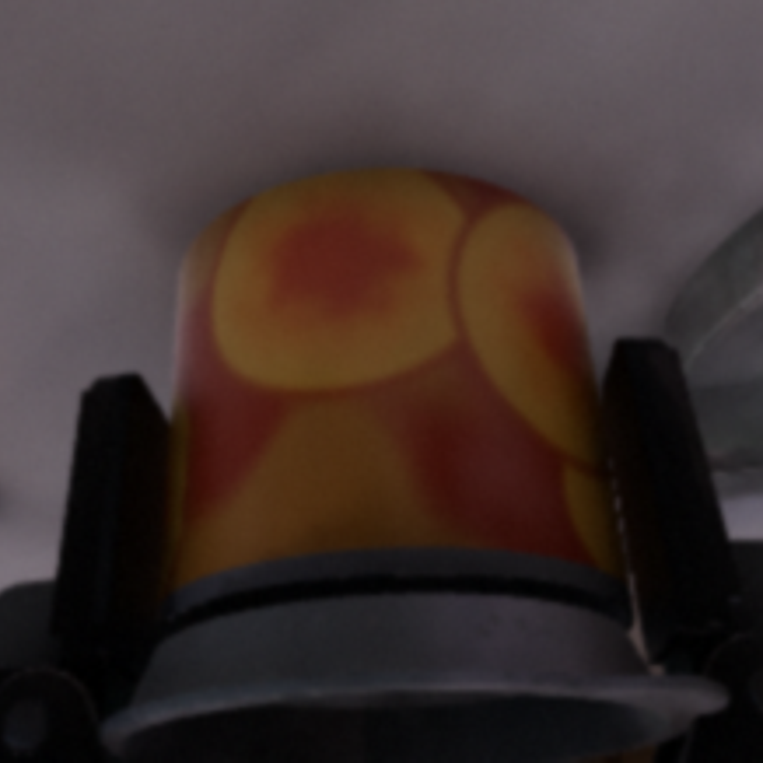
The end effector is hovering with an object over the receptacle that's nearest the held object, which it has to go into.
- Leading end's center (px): (389, 657)
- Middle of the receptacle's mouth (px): (394, 638)
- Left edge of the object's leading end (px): (154, 667)
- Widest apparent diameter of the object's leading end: 484 px
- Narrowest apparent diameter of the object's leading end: 108 px
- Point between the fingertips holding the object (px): (374, 345)
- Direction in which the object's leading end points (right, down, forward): [-0.03, -0.82, 0.57]
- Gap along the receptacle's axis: 5 mm
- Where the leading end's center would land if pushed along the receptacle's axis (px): (387, 617)
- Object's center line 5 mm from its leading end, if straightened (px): (391, 703)
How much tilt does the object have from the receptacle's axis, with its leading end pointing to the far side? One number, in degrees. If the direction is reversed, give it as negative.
1
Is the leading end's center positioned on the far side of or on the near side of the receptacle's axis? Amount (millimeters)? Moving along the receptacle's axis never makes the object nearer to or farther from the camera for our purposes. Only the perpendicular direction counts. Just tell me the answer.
Near side, 12 mm
